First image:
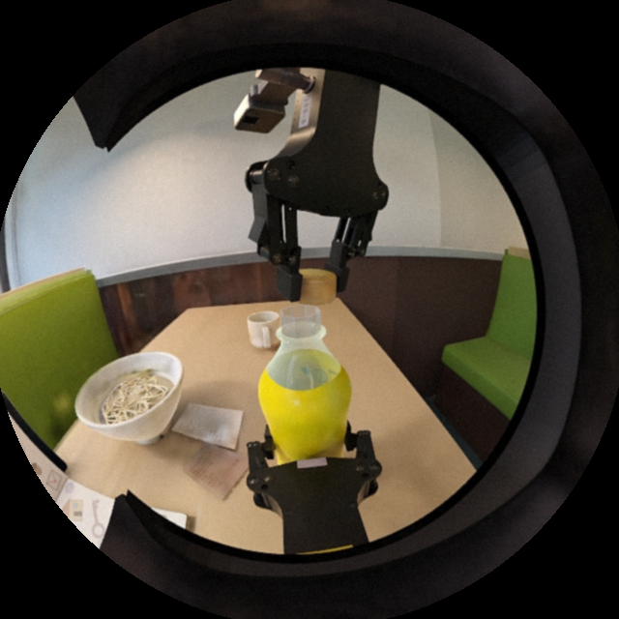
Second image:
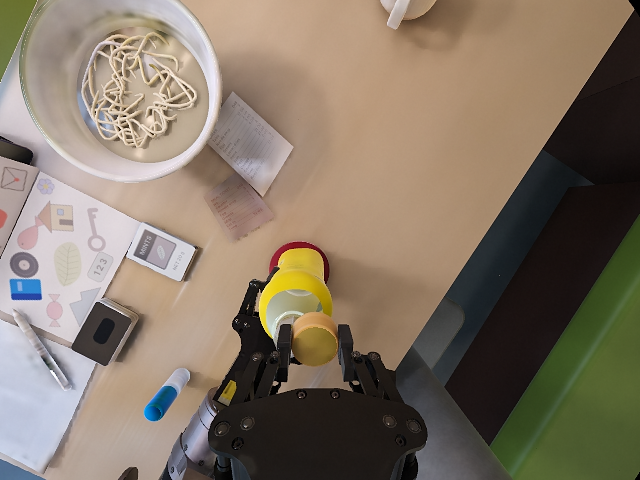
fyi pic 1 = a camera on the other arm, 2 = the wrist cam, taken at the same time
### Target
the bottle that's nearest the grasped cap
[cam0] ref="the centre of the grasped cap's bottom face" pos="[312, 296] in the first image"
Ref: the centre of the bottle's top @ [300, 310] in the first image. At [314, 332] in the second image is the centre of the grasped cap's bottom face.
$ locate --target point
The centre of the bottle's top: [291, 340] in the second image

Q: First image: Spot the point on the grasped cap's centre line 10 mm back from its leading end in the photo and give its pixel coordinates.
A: [312, 282]
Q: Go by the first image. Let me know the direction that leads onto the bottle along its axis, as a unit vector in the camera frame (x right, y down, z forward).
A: [0.04, 0.95, 0.32]
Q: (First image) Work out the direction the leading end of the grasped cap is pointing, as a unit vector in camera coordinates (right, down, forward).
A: [-0.04, 0.92, 0.40]
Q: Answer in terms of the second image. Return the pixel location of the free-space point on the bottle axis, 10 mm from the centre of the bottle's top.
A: [290, 347]
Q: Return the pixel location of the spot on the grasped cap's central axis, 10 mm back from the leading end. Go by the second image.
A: [314, 340]
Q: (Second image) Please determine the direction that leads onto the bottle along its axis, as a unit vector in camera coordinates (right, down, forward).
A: [-0.04, -0.12, 0.99]
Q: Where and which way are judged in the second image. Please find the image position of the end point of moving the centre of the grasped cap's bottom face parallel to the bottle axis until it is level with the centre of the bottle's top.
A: [314, 329]
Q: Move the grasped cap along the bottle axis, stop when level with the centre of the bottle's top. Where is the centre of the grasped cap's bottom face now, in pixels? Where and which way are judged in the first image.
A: [312, 302]
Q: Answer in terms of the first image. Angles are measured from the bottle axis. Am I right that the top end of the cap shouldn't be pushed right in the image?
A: Yes
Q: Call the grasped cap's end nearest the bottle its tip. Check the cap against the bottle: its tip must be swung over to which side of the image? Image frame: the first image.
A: Right
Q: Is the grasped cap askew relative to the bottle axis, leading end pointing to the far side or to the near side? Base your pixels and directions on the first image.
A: Far side
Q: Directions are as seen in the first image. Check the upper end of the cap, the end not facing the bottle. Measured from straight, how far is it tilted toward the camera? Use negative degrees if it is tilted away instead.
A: 5°
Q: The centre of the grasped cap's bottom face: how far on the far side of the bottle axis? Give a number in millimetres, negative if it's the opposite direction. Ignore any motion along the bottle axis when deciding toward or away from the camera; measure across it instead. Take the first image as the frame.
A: 16
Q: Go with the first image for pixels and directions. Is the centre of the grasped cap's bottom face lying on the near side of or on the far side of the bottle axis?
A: Far side
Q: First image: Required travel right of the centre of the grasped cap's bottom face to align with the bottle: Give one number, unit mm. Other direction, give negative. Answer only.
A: -8
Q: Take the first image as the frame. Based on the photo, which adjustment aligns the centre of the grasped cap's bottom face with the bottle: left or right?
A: Left
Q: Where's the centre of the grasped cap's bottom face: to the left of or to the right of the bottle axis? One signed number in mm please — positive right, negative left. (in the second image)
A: 15
